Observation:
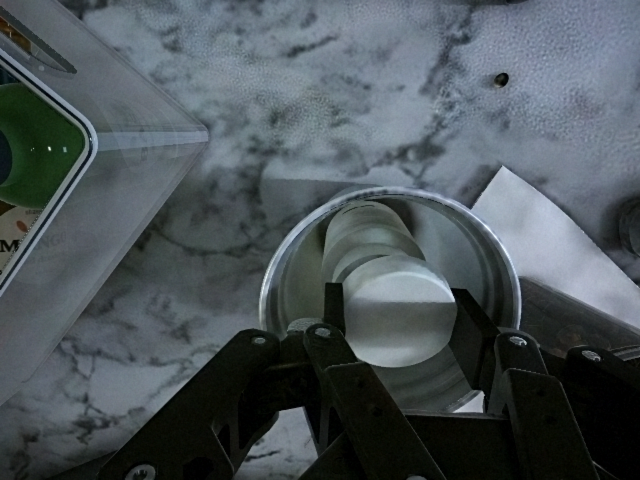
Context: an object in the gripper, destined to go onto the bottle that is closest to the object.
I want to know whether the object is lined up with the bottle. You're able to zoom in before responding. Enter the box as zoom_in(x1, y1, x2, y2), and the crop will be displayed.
zoom_in(260, 180, 470, 390)
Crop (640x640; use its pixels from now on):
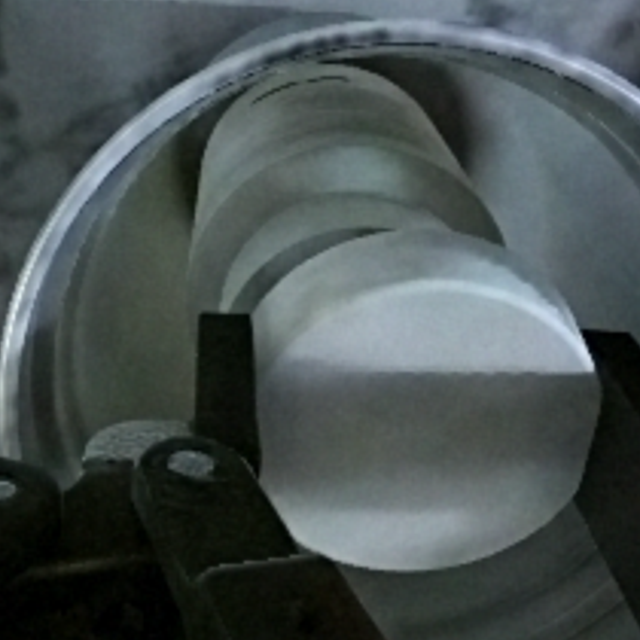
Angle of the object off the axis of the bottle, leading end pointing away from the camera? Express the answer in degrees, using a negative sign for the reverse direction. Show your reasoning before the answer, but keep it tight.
Leading end at [404, 377]
10 mm back along its center line: [416, 424]
If it were straight, that would be at [414, 410]
The difference has a component of 14.6 px farther from the camera
At about 7.11 px/mm, that's 14.6 / 7.11 = 2.1 mm
Its tail end leans asin(2.1 / 10) = 12° that way, so its leading end points closer to the camera
Answer: -12
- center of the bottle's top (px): [360, 364]
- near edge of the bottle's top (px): [326, 230]
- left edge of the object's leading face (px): [236, 414]
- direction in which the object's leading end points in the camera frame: [0.01, -0.46, 0.89]
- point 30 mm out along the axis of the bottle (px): [383, 470]
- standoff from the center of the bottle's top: 6.0 mm
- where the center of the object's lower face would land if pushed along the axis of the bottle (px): [399, 359]
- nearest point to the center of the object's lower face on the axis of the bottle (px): [364, 382]
